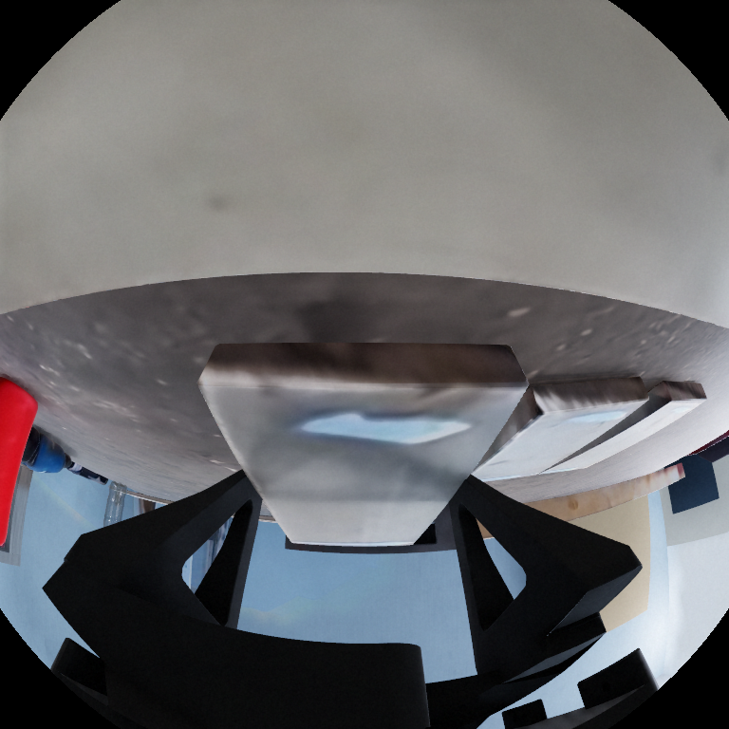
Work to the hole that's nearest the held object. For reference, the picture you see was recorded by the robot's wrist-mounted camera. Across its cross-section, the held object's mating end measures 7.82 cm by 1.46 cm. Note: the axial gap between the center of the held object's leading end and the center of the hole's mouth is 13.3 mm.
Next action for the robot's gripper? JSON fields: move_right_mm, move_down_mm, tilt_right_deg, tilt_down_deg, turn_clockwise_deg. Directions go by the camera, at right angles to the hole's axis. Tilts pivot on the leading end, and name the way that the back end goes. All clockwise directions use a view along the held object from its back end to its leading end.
{"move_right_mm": 14.6, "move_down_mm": -0.3, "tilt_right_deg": -13, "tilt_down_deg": 13, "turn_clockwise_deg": 1}
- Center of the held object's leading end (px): (351, 536)
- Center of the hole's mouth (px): (377, 535)
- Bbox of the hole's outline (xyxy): [321, 521, 437, 545]
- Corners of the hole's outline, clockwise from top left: (321, 524), (436, 521), (437, 543), (321, 545)
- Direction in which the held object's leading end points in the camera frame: [-0.04, 0.72, 0.69]
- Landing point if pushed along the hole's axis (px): (356, 536)
